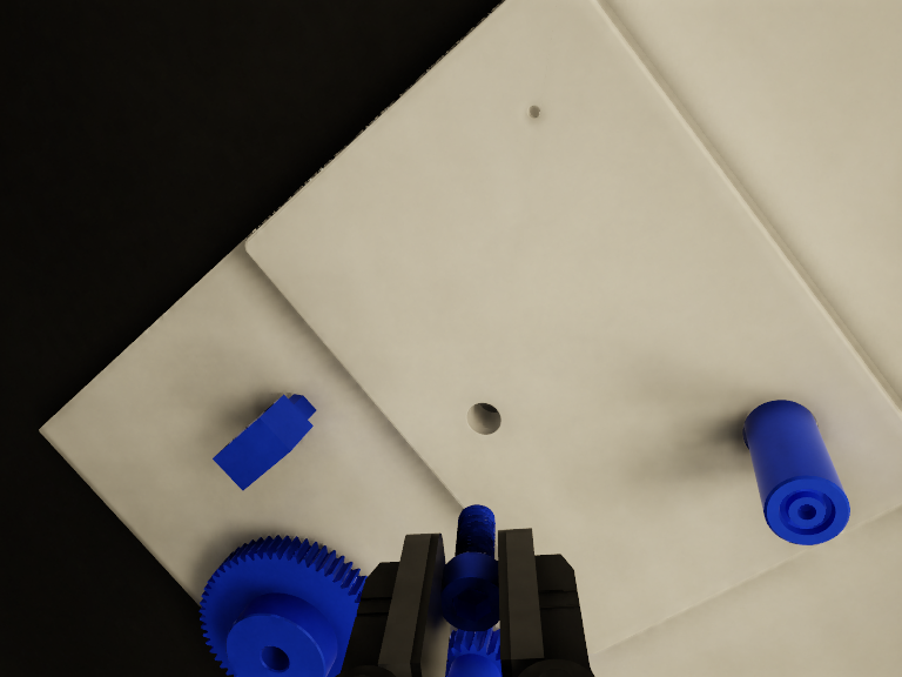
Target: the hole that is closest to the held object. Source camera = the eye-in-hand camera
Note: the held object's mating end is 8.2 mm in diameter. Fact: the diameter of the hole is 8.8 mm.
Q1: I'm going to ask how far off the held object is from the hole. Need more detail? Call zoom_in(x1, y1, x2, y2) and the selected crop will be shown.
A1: zoom_in(360, 350, 660, 650)
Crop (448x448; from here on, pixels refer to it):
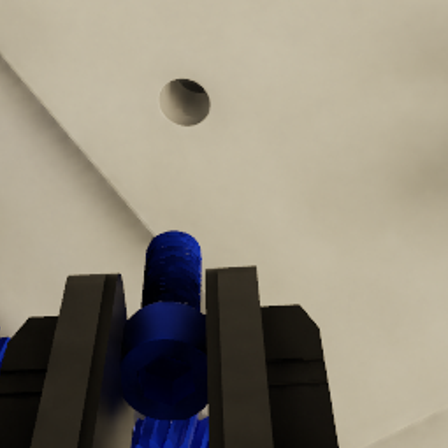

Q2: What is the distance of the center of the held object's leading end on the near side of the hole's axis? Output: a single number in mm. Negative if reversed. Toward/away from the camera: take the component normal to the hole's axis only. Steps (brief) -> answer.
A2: Leading end at [173, 254], hole at [184, 102]
Gap along the axis ≈ 38.1 mm
Pushed straight in, it lands at [218, 136]
Its miss has a component of 17.9 px to the far side
Scale that way ≈ 5.02 px/mm
Offset = 17.9 / 5.02 = 3.6 mm
So: -3.6

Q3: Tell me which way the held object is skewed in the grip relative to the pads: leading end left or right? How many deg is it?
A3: 0 deg

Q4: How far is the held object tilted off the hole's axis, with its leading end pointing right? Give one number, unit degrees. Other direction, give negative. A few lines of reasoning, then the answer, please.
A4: Leading end at [173, 254]
20 mm back along its center line: [169, 339]
If it were straight, that would be at [143, 335]
The difference has a component of 25.3 px right
At about 7.63 px/mm, that's 25.3 / 7.63 = 3.3 mm
Its back end leans asin(3.3 / 20) = 9° that way, so its leading end points left
So: -9

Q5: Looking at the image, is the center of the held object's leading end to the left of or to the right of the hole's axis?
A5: Right

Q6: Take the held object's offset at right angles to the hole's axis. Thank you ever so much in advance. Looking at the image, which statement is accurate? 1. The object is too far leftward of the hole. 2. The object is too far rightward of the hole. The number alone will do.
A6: 2
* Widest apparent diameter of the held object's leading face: 56 px
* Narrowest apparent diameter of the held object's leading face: 47 px
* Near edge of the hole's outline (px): [192, 81]
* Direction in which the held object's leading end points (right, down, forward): [0.06, -0.35, 0.93]
